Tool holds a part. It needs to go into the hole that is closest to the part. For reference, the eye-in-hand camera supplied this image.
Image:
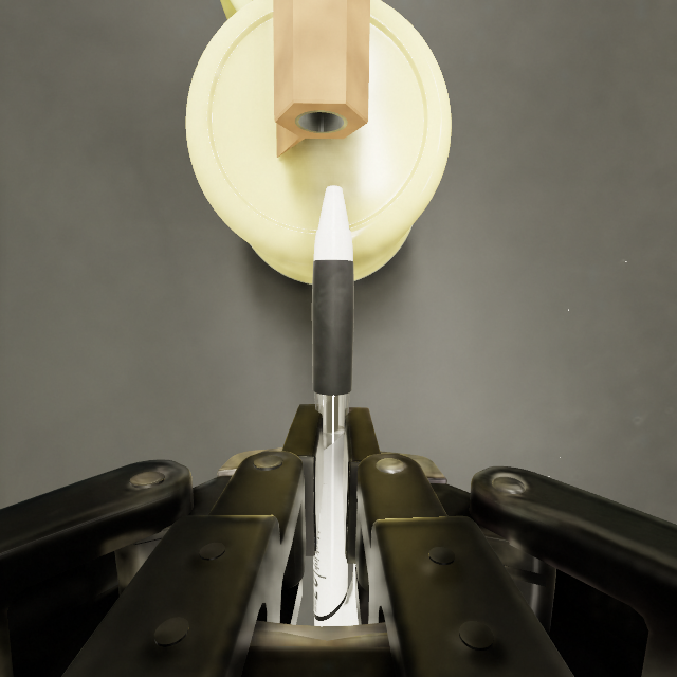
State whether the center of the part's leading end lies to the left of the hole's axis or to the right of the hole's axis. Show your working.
Leading end at [334, 187], hole at [321, 122]
Gap along the axis ≈ 14.8 mm
Pushed straight in, it lands at [334, 126]
Its miss has a component of 13.2 px to the right
Scale that way ≈ 4.01 px/mm
Offset = 13.2 / 4.01 = 3.3 mm
=> right
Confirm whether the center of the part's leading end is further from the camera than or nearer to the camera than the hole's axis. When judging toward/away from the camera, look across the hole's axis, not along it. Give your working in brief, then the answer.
Leading end at [334, 187], hole at [321, 122]
Gap along the axis ≈ 14.8 mm
Pushed straight in, it lands at [334, 126]
Its miss has a component of 3.9 px further from the camera
Scale that way ≈ 1.73 px/mm
Offset = 3.9 / 1.73 = 2.3 mm
=> further
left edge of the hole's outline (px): [298, 122]
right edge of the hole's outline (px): [343, 123]
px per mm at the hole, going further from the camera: 1.8
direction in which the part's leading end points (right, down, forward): [0.01, -0.99, -0.12]
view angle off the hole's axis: 67°
